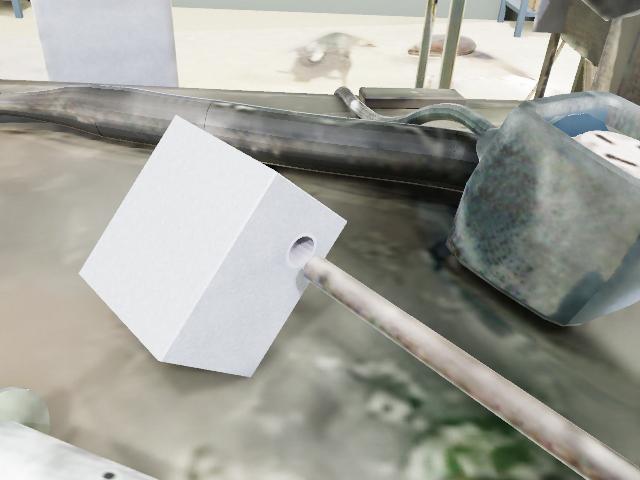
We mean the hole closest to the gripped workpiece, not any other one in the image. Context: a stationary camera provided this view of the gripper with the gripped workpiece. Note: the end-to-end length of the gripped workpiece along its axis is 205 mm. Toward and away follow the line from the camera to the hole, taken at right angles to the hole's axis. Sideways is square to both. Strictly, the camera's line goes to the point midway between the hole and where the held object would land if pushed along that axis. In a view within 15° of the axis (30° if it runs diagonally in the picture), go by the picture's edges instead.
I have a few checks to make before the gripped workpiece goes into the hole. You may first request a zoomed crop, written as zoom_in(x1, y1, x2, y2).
zoom_in(220, 180, 380, 340)
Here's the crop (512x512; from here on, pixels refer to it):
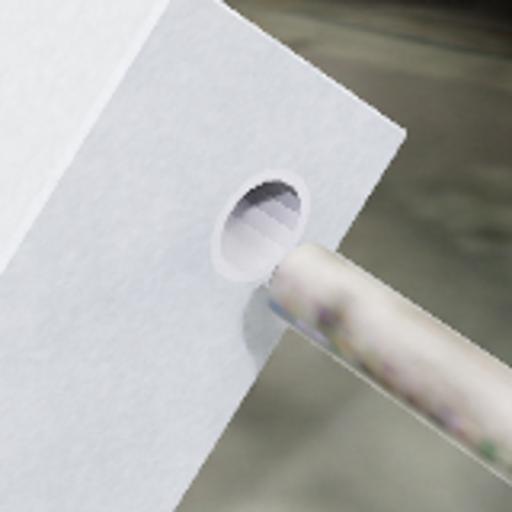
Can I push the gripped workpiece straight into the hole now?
No. Move the gripped workpiece 2 mm toward the top of the picture and 4 mm away from the viewer. Then guide it straight in.
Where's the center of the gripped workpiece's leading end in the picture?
x=293, y=275
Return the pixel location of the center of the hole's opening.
x=261, y=226
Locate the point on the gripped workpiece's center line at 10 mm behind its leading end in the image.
x=377, y=333
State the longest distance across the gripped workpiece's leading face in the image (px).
87 px
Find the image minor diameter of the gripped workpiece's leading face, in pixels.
49 px
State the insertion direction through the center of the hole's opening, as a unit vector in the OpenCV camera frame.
[-0.68, -0.43, 0.59]
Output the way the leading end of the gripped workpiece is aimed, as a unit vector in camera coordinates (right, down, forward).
[-0.68, -0.44, 0.59]
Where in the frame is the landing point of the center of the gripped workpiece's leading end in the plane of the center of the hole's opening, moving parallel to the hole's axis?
x=227, y=230
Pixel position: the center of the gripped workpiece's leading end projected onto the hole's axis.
x=327, y=270
